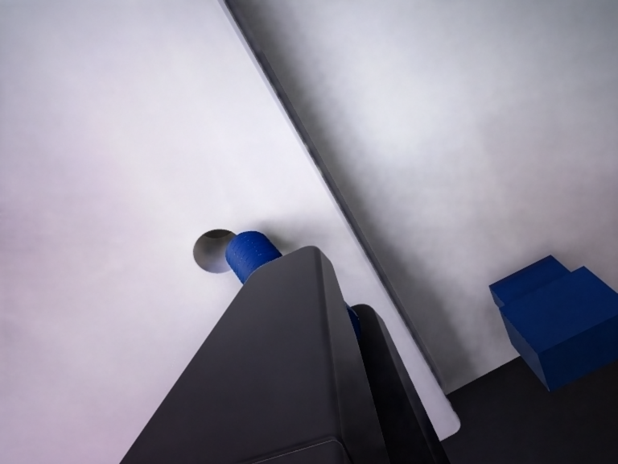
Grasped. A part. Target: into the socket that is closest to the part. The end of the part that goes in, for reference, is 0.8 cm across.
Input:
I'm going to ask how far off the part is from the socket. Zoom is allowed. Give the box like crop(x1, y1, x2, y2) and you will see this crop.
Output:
crop(160, 160, 320, 320)
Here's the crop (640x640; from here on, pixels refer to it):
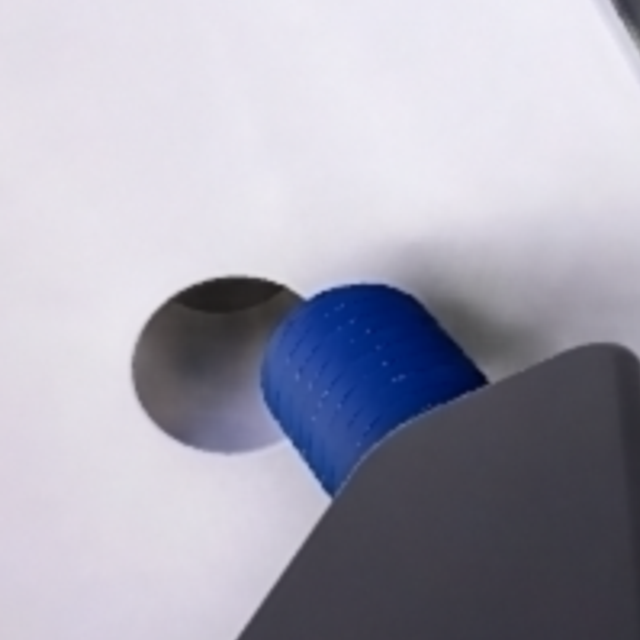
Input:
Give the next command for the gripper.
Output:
Swing the part's tail end 15.4 degrees to the left and 2.1 degrees toward the viewer, pivoting on its leading end. Move the part 4.9 mm to the left and 1.7 mm away from the viewer. Then push it straight in.
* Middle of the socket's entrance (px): [235, 368]
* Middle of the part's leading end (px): [347, 359]
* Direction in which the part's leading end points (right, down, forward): [-0.45, -0.43, 0.79]
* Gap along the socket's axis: 3.7 mm
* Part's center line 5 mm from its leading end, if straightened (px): [358, 416]
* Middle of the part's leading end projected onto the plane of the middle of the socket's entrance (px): [339, 319]
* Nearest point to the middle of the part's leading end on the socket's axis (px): [240, 409]
